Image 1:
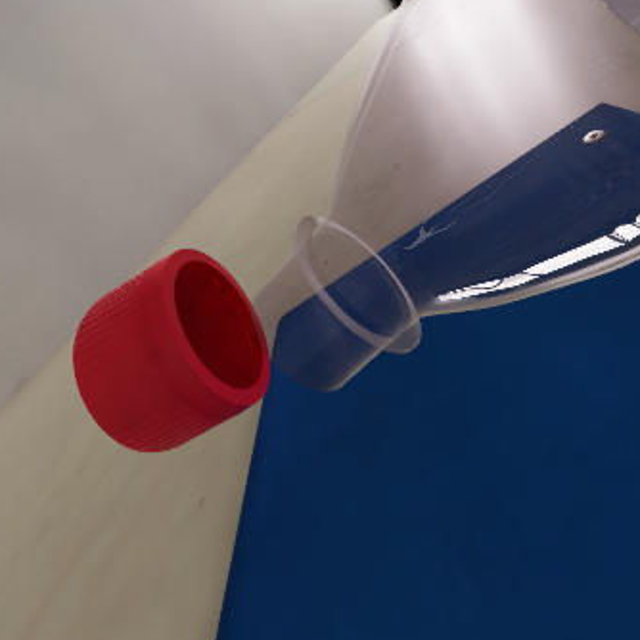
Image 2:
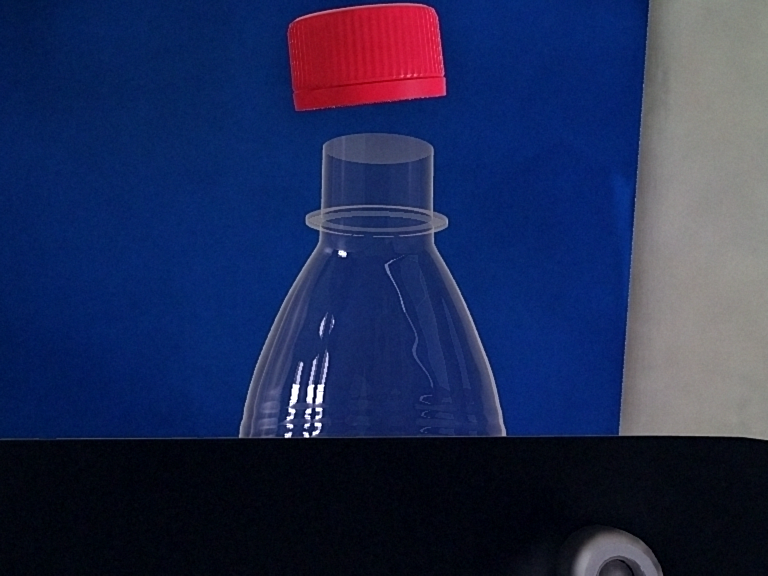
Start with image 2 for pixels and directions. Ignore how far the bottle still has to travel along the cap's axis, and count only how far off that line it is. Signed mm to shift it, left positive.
1 mm
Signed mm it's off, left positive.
-1 mm
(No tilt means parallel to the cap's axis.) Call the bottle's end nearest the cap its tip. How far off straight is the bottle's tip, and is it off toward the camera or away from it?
19°, away from the camera
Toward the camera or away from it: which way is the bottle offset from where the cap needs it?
Away
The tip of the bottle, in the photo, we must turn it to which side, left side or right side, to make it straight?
left
